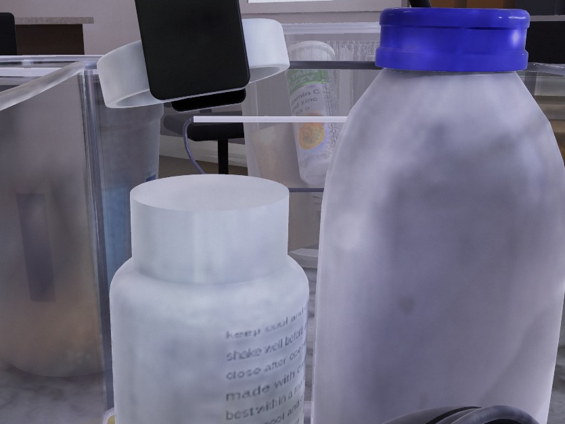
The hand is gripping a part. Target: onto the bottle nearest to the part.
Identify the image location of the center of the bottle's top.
(209,189)

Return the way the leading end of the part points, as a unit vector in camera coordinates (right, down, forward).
[0.21, 0.97, 0.08]

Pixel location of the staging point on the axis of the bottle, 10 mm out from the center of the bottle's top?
(209,151)

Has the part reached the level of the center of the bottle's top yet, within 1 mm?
no

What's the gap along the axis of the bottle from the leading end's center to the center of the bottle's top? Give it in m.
0.026 m

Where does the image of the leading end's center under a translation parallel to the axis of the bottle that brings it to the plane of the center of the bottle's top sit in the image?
(201,188)

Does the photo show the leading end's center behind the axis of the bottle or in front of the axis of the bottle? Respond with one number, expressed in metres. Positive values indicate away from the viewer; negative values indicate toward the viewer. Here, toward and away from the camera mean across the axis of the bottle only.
0.002

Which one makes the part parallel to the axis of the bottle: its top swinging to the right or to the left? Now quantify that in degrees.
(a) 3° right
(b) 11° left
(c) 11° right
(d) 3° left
c

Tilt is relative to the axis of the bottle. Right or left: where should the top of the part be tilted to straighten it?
right

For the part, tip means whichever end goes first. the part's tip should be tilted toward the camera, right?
no

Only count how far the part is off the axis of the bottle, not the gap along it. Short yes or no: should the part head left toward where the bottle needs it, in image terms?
No

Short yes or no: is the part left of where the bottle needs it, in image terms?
Yes
